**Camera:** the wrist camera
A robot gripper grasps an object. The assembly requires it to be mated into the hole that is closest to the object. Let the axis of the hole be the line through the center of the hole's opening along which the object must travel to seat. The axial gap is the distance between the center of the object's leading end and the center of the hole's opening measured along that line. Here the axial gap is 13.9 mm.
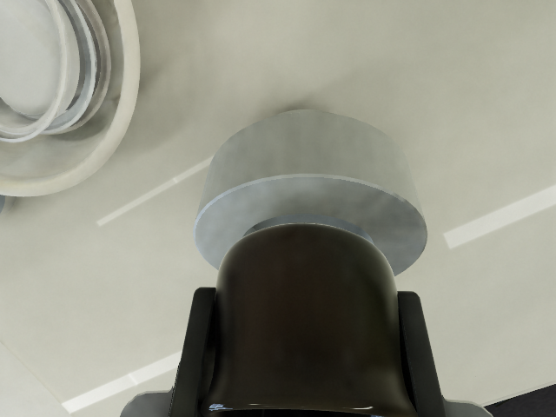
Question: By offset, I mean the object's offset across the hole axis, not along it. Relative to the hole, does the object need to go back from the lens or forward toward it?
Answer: Back from the lens, 22.8 mm.

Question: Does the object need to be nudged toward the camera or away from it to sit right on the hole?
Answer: Away from it
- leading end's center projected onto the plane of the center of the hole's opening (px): (303, 221)

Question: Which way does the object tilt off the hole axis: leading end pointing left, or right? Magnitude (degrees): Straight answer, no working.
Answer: 0.8° left
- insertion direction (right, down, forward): [0.06, -0.80, 0.60]
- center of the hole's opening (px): (306, 252)
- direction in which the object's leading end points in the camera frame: [0.04, -0.79, 0.62]
